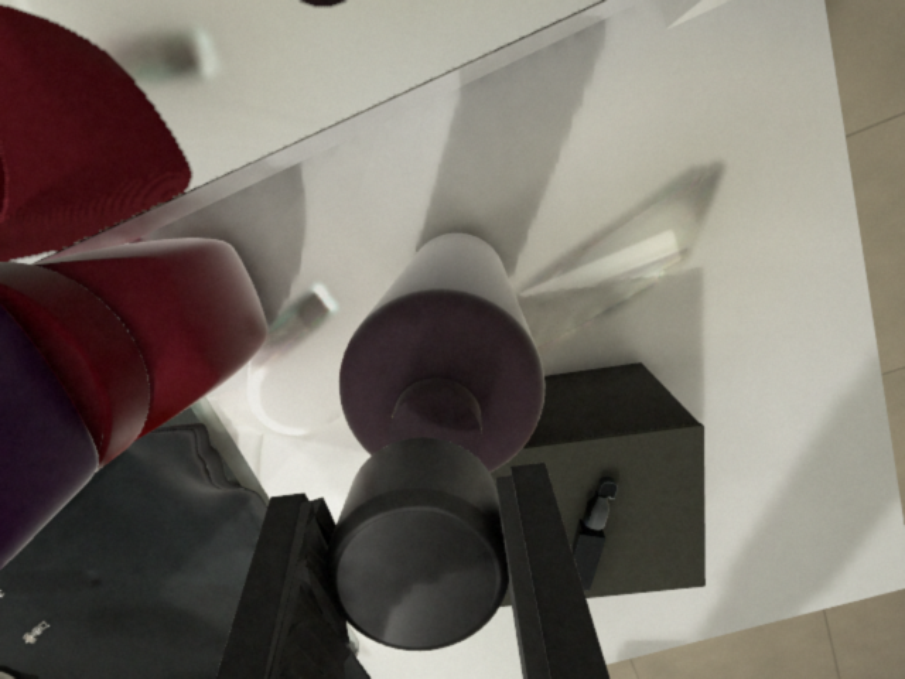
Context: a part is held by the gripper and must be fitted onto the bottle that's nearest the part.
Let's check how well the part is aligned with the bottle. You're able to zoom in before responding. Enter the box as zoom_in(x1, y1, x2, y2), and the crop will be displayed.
zoom_in(210, 300, 580, 670)
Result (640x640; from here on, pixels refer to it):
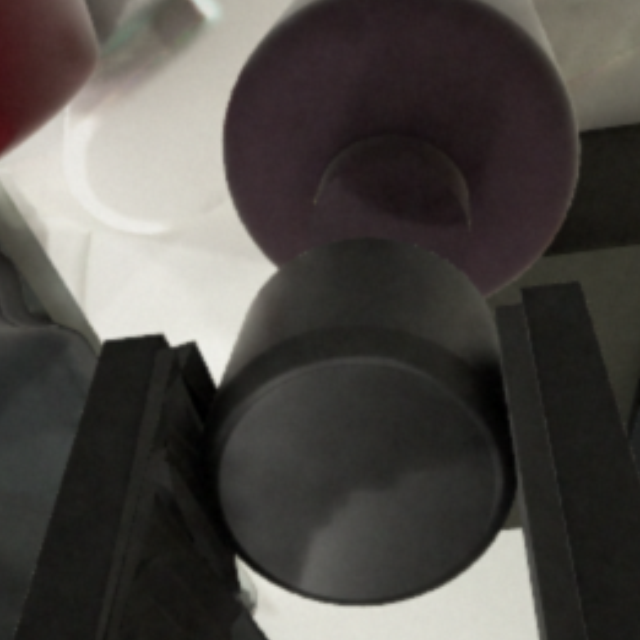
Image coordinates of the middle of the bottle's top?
(388, 236)
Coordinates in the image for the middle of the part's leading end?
(369, 354)
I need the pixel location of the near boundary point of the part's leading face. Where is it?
(386, 236)
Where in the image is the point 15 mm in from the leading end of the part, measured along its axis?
(362, 431)
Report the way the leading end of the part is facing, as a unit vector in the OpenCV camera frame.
[-0.01, -0.23, 0.97]
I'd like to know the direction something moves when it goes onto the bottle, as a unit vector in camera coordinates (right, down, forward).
[0.04, -0.31, 0.95]
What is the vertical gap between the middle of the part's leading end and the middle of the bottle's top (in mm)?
25.1 mm
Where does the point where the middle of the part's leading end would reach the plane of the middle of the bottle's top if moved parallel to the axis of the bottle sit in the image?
(384, 253)
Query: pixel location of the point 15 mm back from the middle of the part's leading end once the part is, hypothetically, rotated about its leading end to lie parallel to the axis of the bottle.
(357, 440)
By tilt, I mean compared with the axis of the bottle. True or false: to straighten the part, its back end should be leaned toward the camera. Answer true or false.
false
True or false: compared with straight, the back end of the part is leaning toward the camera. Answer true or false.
true
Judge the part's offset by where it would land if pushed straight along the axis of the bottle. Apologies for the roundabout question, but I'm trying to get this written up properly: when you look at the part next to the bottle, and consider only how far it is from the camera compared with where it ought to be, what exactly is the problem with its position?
It's too far from the camera
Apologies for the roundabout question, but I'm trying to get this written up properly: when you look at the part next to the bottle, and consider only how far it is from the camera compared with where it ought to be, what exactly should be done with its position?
Move it closer to the camera
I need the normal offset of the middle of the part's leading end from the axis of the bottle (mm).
3.1 mm
